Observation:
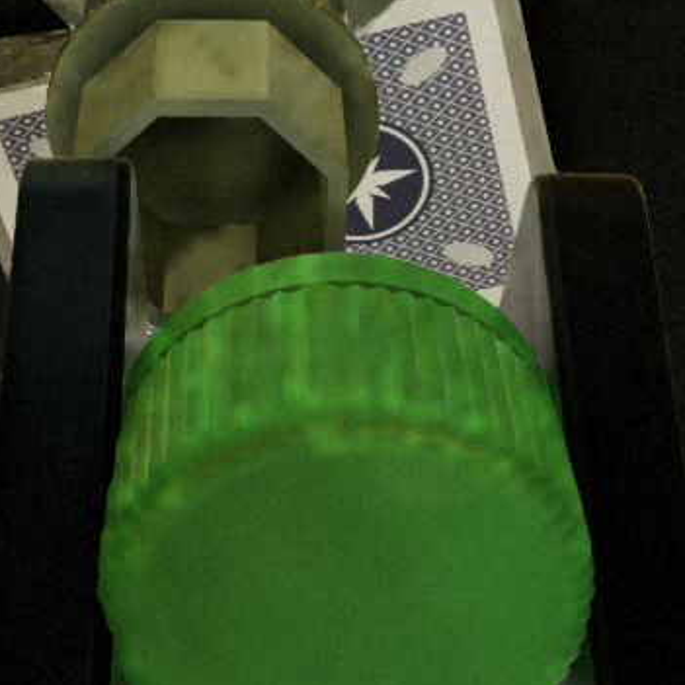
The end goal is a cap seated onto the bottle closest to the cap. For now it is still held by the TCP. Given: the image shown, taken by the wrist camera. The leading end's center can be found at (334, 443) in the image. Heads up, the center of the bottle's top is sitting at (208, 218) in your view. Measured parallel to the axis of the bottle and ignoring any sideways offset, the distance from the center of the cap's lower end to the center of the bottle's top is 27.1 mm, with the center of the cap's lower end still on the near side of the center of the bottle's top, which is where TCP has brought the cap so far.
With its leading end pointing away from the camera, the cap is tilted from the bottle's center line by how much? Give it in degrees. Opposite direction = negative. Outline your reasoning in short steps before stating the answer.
Leading end at (334, 443)
10 mm back along its center line: (342, 549)
If it were straight, that would be at (341, 562)
The difference has a component of 12.6 px nearer to the camera
At about 13.47 px/mm, that's 12.6 / 13.47 = 0.9 mm
Its tail end leans asin(0.9 / 10) = 5° that way, so its leading end points further from the camera
So: 5

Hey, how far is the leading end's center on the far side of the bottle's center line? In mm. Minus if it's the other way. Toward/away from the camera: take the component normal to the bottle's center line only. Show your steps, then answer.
Leading end at (334, 443), bottle at (208, 218)
Gap along the axis ≈ 27.1 mm
Pushed straight on, it lands at (318, 197)
Its miss has a component of 19.6 px nearer to the camera
Scale that way ≈ 11.67 px/mm
Offset = 19.6 / 11.67 = 1.7 mm
So: -1.7

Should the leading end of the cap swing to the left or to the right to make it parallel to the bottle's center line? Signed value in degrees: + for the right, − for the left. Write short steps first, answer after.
Leading end at (334, 443)
10 mm back along its center line: (342, 549)
If it were straight, that would be at (341, 562)
The difference has a component of 1.0 px to the right
At about 18.35 px/mm, that's 1.0 / 18.35 = 0.1 mm
Its tail end leans asin(0.1 / 10) = 1° that way, so its leading end points to the left
So: 1
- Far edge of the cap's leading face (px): (332, 615)
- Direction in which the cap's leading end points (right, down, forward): [-0.03, -0.47, 0.88]
